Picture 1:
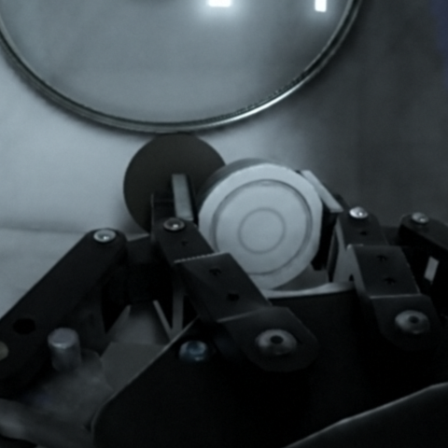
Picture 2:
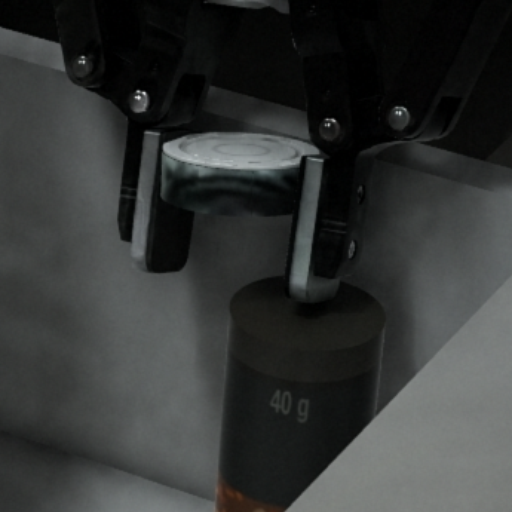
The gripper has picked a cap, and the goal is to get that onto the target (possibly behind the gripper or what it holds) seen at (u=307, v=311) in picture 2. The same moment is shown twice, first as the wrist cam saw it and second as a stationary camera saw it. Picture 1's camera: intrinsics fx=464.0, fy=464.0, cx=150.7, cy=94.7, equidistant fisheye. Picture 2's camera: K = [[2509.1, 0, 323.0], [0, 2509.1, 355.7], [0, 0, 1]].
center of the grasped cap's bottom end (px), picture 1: [252, 218]
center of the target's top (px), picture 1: [177, 188]
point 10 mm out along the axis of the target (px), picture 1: [175, 190]
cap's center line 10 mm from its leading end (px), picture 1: [259, 228]
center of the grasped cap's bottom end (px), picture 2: [239, 198]
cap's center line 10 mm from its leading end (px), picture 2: [241, 160]
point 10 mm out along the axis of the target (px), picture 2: [310, 277]
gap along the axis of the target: 22 mm
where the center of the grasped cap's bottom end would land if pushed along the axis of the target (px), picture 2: [233, 272]
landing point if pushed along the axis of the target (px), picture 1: [246, 210]
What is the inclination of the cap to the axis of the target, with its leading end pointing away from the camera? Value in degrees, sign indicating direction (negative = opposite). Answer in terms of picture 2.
-13
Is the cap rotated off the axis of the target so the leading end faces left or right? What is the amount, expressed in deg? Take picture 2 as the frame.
2° right
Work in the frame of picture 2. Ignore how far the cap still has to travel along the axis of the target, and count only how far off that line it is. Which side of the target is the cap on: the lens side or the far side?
the far side
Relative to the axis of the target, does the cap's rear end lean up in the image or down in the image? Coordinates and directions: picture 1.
down
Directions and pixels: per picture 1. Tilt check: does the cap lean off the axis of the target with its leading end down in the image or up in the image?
up
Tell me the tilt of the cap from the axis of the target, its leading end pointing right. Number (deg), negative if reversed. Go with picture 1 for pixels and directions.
-7
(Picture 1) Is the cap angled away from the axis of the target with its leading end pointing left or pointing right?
left
